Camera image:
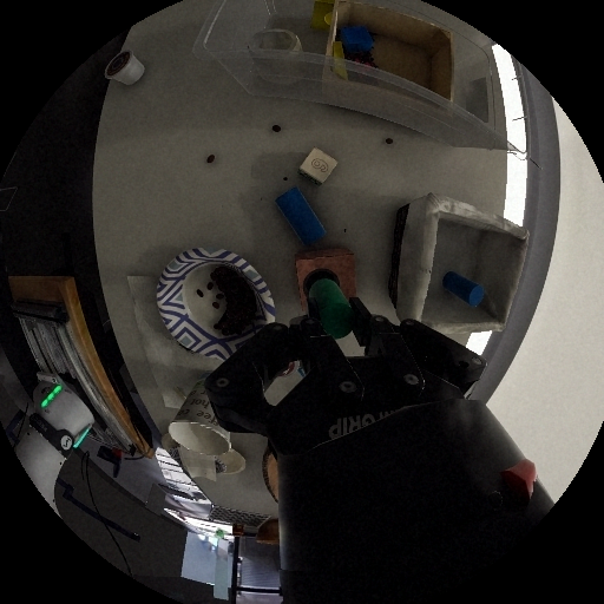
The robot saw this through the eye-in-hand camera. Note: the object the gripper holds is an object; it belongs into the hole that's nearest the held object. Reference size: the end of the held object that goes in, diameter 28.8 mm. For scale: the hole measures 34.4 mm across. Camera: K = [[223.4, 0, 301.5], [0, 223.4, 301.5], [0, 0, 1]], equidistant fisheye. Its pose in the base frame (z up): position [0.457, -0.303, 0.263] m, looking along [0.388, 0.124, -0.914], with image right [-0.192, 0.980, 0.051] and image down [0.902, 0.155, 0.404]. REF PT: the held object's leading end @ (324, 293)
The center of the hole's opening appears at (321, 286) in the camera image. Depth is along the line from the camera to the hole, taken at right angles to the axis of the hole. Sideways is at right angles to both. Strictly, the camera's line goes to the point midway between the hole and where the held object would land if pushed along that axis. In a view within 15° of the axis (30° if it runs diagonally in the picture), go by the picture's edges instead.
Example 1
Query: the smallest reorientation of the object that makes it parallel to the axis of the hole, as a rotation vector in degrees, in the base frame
[0, 2, 0]
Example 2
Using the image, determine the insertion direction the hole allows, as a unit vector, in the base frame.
[0.00, 0.00, -1.00]
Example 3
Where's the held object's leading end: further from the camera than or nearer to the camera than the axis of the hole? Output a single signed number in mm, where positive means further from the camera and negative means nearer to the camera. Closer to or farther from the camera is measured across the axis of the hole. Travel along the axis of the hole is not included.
-6
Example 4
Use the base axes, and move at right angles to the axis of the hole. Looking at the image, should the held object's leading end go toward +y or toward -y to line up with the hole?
+y
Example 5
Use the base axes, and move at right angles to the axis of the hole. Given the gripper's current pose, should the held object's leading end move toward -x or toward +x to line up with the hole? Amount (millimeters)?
+x, 5 mm
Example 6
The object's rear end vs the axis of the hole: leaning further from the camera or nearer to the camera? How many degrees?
nearer, 2 degrees
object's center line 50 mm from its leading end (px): (334, 316)
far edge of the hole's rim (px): (326, 299)
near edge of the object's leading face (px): (319, 279)
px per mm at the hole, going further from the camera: 0.9
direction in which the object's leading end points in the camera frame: [-0.05, -0.38, 0.92]
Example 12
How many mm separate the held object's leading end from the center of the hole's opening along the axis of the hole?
Hard to tell from this far: roughly 25 to 51 mm. A closer look would settle it.
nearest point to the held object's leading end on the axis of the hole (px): (326, 298)
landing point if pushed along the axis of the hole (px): (320, 281)
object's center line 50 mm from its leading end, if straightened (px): (334, 318)
